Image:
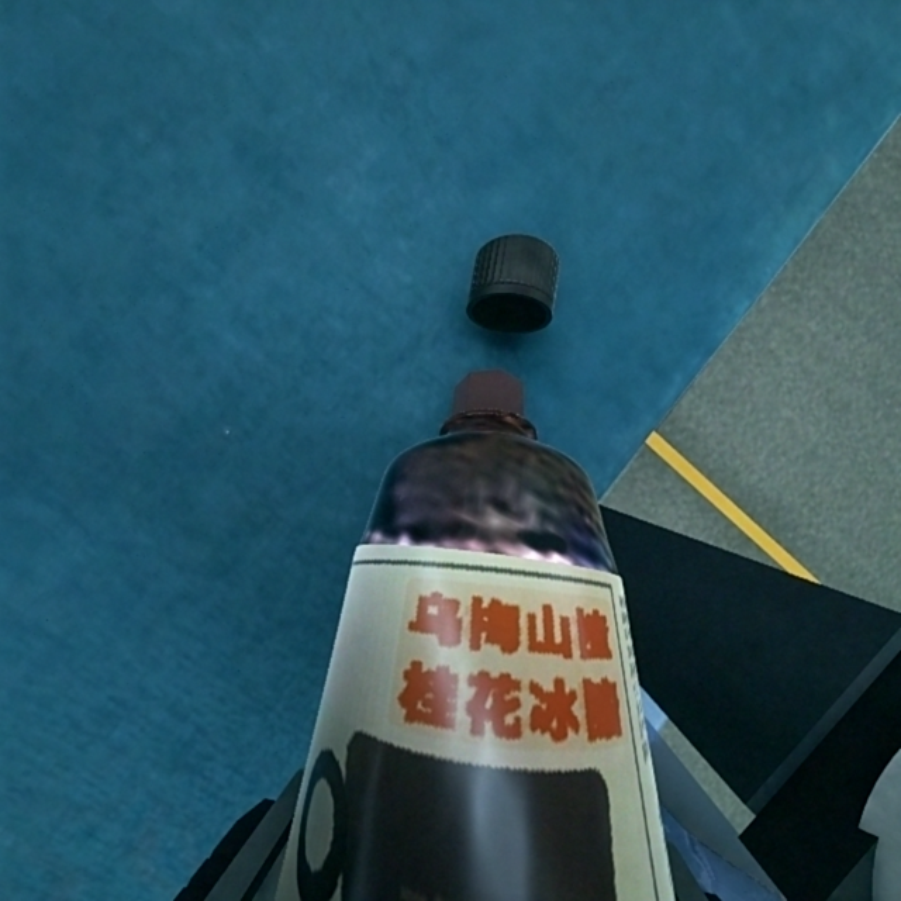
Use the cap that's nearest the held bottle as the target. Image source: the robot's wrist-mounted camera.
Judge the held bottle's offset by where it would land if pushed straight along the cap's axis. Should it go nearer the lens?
No
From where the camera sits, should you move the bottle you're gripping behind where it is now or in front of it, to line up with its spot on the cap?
Behind
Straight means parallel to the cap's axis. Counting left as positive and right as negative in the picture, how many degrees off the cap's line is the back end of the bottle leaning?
-5°
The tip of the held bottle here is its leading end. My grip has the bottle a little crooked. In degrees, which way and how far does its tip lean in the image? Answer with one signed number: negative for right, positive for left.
5°
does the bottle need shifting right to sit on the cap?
yes
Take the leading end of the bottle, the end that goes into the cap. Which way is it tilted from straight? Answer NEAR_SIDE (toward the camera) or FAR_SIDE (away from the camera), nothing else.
FAR_SIDE
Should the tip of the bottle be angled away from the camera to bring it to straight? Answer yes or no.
no
